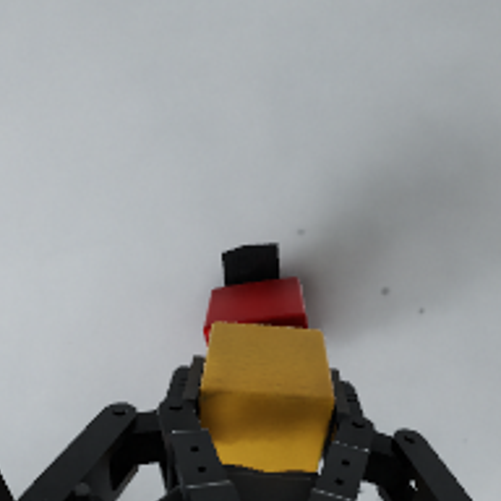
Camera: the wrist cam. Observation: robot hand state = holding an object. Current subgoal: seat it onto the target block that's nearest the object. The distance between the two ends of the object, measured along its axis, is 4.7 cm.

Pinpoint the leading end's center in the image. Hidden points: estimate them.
[263, 369]
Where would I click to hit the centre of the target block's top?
[261, 366]
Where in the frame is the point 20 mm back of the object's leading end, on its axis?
[263, 397]
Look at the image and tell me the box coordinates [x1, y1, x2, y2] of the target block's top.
[202, 314, 315, 412]
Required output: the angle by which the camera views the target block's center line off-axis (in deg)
32
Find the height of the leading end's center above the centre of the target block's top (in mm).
7.7
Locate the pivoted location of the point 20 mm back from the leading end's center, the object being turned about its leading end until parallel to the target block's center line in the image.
[263, 394]
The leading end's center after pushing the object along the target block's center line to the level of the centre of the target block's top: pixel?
[263, 360]
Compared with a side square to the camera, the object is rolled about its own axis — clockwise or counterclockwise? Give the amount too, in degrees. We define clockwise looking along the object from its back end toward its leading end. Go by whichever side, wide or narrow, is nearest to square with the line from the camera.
4 degrees clockwise
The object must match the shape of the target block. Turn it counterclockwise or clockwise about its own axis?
Counterclockwise
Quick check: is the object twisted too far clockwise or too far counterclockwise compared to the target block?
clockwise
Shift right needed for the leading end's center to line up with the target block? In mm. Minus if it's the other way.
-0.8
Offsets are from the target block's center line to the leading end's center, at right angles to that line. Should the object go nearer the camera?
No
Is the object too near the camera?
Yes
